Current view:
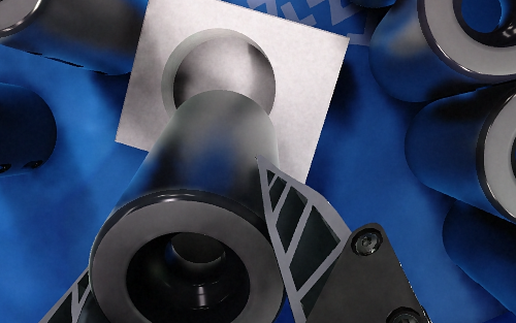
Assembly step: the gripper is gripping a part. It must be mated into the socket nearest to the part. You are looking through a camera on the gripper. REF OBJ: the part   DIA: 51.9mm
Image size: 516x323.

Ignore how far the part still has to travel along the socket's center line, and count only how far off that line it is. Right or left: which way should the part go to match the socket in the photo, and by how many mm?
Left, 2.9 mm
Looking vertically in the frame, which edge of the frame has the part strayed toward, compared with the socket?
The bottom edge
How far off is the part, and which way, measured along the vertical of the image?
26.6 mm toward the bottom
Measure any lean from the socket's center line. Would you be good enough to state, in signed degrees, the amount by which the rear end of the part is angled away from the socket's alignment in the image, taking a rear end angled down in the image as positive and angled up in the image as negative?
+17.2°
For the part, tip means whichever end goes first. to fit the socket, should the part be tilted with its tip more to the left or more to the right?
right
